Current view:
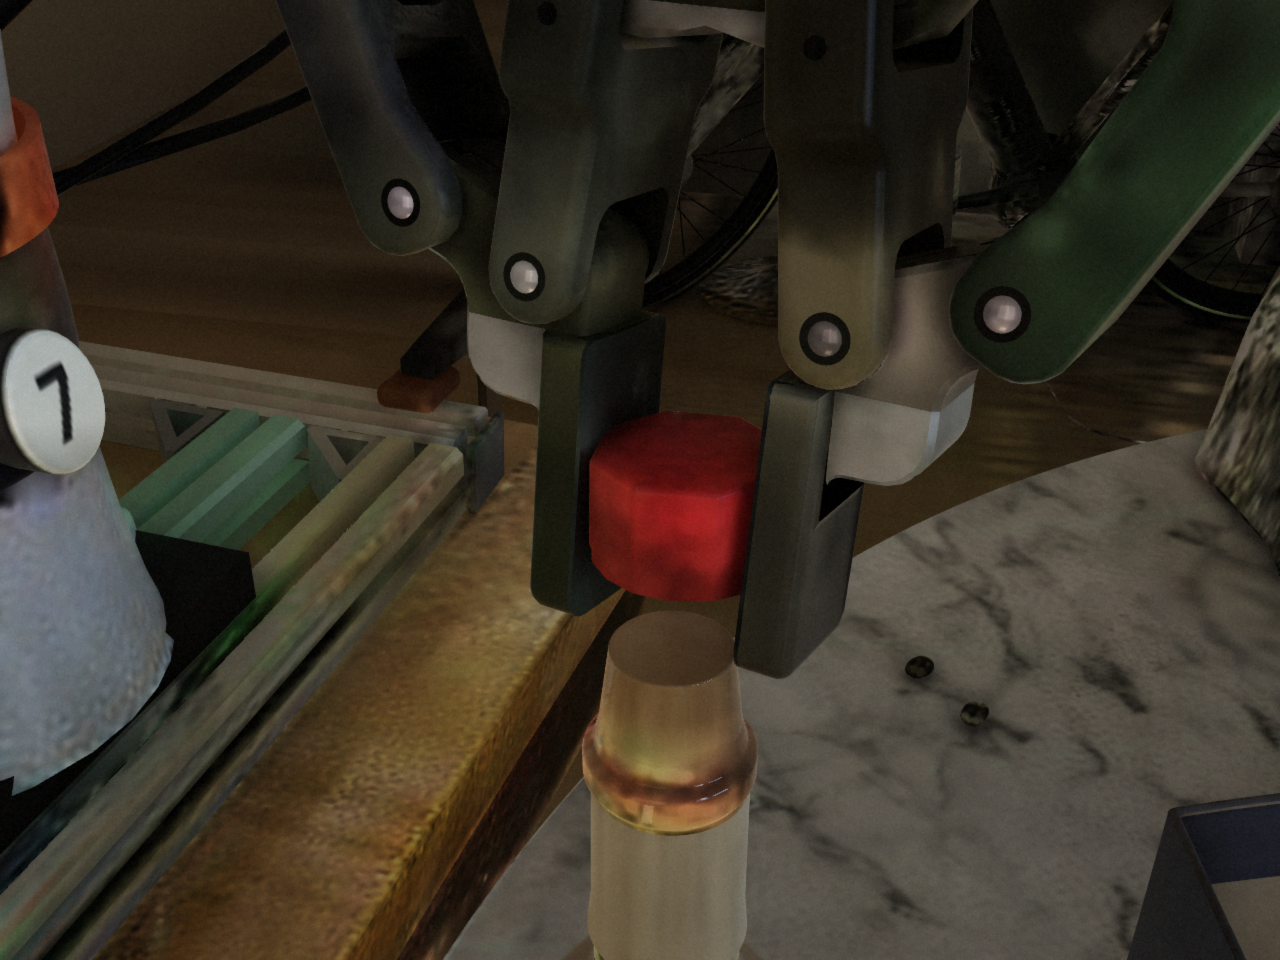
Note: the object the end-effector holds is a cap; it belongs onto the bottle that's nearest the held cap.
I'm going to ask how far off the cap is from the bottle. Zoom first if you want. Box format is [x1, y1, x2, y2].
[500, 310, 1010, 820]
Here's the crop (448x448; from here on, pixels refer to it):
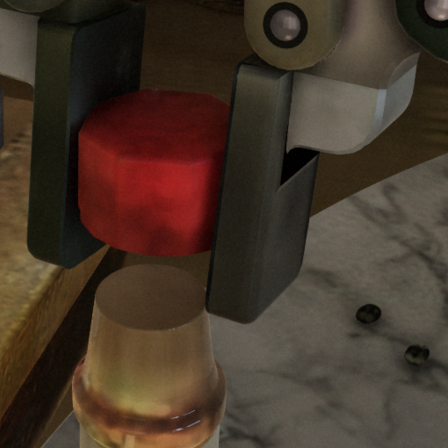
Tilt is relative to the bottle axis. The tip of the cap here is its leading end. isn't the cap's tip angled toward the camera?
yes
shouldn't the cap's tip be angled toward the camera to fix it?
no
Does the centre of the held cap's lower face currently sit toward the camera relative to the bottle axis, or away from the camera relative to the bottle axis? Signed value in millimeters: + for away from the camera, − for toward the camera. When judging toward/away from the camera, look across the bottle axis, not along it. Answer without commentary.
-9.1
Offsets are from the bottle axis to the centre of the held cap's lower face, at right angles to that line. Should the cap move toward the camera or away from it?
away
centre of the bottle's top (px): (151, 295)
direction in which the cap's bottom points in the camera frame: [-0.02, 0.89, 0.45]
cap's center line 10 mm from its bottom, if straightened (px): (164, 153)
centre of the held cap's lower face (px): (163, 212)
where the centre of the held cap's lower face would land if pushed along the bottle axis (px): (160, 331)
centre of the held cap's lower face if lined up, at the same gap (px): (153, 180)
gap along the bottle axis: 21.9 mm
